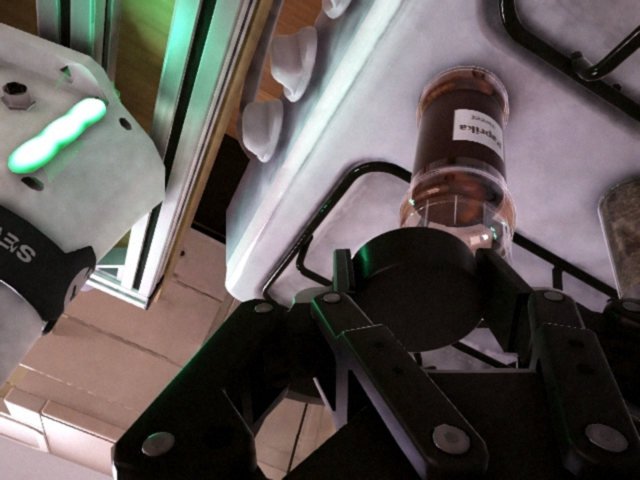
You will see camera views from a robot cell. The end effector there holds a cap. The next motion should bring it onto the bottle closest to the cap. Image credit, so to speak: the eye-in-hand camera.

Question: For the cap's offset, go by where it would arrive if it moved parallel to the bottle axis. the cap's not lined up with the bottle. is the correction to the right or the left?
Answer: to the right
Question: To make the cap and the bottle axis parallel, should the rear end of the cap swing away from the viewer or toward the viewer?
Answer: Away
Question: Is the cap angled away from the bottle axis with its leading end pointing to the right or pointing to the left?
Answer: Left
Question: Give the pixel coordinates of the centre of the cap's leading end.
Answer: (410, 276)
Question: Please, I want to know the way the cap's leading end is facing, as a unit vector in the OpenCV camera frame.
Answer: [0.04, -0.64, 0.77]
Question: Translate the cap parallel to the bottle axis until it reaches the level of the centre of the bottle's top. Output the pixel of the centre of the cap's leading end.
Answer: (413, 255)
